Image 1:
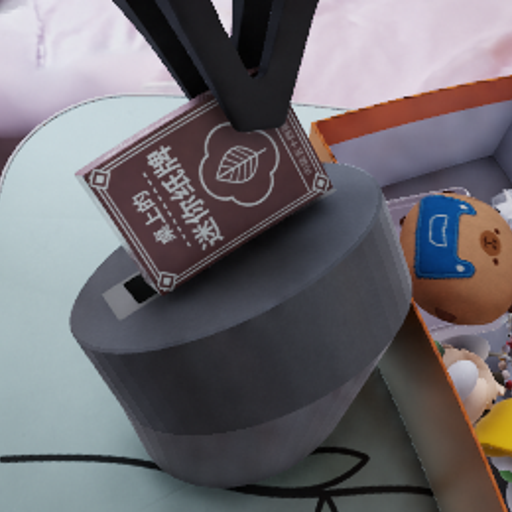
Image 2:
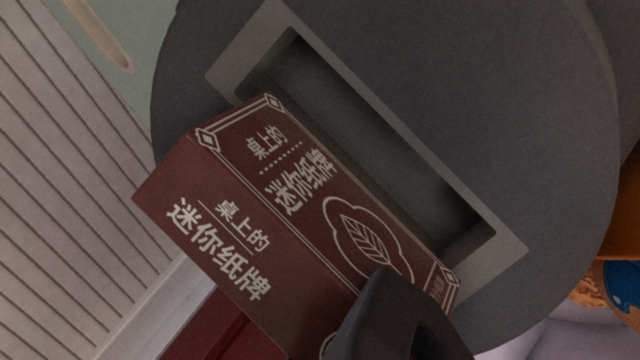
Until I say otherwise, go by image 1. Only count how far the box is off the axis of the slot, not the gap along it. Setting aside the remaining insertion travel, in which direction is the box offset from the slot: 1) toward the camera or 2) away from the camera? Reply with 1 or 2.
1
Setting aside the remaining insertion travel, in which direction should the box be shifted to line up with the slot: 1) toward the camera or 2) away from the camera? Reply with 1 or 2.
2
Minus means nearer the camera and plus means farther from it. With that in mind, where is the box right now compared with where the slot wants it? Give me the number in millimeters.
-10.7 mm
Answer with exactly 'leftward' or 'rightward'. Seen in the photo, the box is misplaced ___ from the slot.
rightward
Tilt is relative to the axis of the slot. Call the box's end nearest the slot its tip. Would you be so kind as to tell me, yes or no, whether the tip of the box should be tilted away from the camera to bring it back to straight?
Yes
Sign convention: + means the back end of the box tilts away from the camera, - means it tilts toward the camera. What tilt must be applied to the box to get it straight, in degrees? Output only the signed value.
-4
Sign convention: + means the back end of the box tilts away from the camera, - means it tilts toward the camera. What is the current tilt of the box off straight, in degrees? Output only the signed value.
+4
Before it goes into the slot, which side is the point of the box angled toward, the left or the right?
It's angled toward the right.
